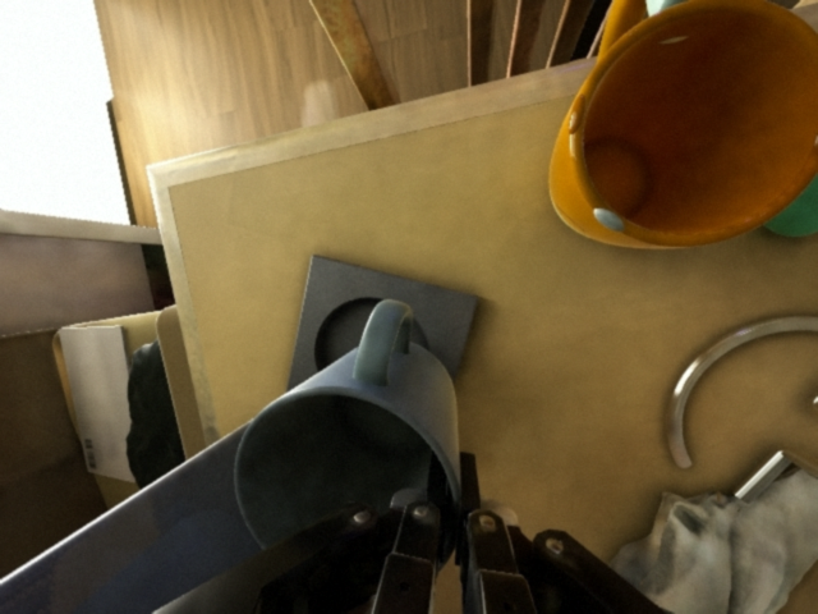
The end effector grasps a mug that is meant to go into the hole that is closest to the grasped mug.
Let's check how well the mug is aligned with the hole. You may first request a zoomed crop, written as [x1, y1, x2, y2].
[250, 280, 550, 580]
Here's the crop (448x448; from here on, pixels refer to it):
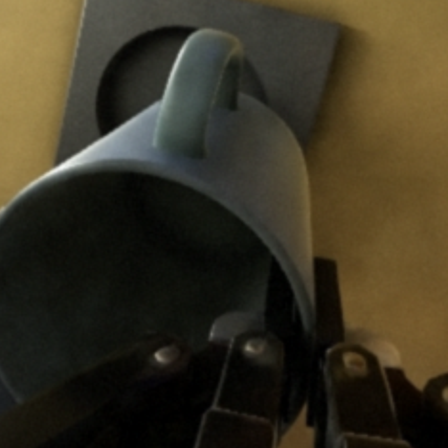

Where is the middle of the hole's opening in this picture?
(179, 114)

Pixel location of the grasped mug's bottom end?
(214, 175)

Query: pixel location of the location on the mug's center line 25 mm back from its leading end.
(199, 204)

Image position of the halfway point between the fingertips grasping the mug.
(301, 286)

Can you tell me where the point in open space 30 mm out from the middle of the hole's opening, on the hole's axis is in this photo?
(159, 133)

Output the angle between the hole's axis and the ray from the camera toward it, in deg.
23

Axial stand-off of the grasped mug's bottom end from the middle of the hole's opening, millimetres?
26 mm

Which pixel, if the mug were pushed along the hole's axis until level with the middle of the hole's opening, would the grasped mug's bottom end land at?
(226, 154)

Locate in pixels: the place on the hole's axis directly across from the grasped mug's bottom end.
(162, 131)

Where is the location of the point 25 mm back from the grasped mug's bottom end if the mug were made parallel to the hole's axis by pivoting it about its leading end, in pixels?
(199, 201)

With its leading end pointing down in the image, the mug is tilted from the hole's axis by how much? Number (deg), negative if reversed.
-3

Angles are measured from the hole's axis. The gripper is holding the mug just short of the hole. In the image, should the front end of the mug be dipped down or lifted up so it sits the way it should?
down

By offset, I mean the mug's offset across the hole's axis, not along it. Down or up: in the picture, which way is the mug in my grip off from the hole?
down

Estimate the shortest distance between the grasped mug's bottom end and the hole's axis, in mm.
29
